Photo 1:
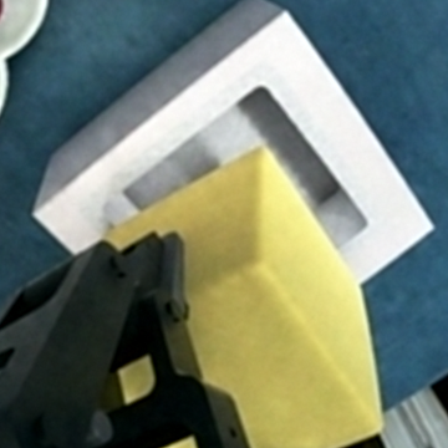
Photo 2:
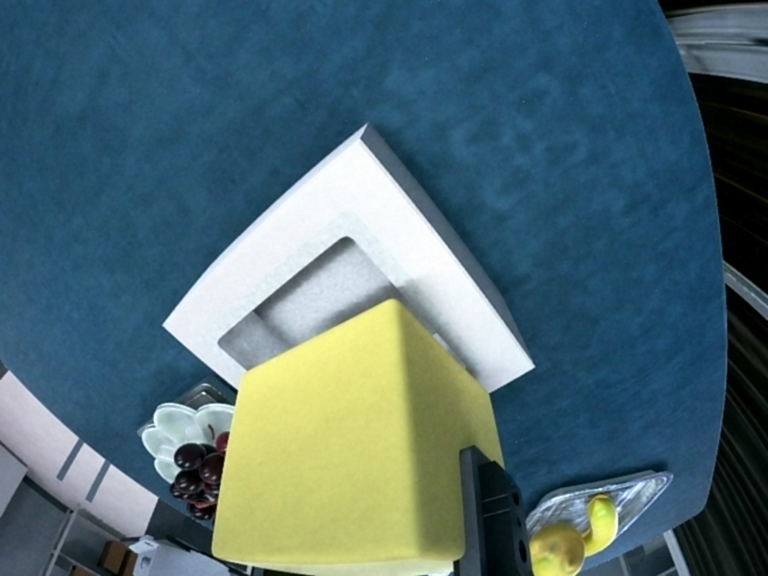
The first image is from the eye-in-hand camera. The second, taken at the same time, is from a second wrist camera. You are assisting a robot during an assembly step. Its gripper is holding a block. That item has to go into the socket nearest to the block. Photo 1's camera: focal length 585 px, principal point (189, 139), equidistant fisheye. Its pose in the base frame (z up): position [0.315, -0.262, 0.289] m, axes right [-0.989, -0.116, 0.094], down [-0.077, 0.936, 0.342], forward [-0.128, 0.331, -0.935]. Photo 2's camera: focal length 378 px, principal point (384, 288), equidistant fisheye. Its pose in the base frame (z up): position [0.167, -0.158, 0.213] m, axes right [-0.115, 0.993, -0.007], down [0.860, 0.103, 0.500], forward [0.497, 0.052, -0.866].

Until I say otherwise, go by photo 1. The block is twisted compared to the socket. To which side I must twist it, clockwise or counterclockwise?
Counterclockwise
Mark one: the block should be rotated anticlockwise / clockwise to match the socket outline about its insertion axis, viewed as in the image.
anticlockwise
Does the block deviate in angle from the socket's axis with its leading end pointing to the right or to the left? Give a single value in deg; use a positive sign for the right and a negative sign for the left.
13
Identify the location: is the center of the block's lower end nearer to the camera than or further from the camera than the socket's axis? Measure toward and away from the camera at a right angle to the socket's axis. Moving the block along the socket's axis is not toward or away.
further
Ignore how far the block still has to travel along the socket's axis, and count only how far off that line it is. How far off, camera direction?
11 mm too far from the camera.
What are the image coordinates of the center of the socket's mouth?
(241, 218)
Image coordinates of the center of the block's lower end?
(232, 262)
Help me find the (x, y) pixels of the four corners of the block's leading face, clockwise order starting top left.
(101, 232), (263, 140), (361, 288), (207, 357)
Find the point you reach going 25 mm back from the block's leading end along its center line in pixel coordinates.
(226, 304)
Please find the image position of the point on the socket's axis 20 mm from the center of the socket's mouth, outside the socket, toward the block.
(251, 245)
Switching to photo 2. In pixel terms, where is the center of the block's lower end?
(369, 384)
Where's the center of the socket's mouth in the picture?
(338, 358)
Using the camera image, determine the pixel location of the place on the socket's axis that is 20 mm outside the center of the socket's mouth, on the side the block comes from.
(332, 394)
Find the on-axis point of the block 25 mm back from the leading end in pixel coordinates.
(369, 445)
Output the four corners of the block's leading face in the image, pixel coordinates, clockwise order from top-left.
(240, 371), (394, 292), (488, 390), (354, 436)
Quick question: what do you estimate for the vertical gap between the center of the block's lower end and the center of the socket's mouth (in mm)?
10 mm
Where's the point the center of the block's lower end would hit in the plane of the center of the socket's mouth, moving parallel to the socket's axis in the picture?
(370, 366)
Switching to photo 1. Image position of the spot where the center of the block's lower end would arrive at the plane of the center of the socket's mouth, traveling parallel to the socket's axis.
(228, 248)
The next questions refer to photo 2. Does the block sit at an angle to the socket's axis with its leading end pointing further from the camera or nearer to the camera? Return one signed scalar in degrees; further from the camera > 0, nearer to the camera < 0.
-13
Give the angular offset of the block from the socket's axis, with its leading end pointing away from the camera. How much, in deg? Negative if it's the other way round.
-13
